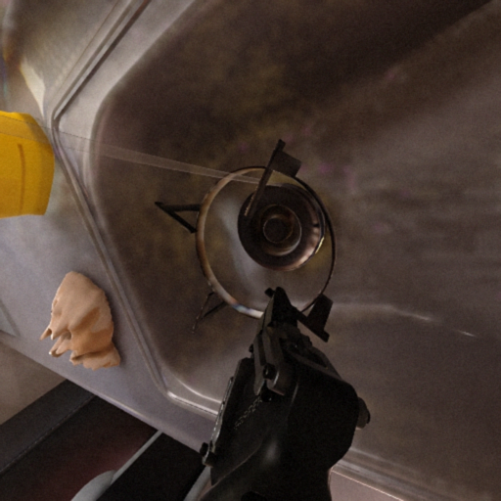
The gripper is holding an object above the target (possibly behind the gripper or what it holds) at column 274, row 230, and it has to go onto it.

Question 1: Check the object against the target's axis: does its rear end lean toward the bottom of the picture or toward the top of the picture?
Up
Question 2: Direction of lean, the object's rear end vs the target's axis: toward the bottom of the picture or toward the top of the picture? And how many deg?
Up, 5°
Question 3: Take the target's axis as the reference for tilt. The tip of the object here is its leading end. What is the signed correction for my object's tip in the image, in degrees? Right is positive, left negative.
-2°
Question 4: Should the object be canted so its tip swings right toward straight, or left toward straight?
Left
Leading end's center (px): [257, 246]
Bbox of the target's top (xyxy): [243, 195, 309, 263]
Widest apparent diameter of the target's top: 70 px
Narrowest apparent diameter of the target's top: 64 px
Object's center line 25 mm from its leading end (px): [247, 250]
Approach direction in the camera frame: [0.46, -0.30, 0.83]
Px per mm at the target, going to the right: 0.6
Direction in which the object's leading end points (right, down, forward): [0.50, -0.21, 0.84]
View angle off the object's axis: 31°
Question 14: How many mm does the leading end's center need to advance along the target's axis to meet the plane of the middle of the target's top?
Can't tell exactly from this far: roughly 73 to 106 mm. A closer look would settle it.
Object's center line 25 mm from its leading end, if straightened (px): [248, 252]
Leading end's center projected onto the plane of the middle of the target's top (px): [279, 232]
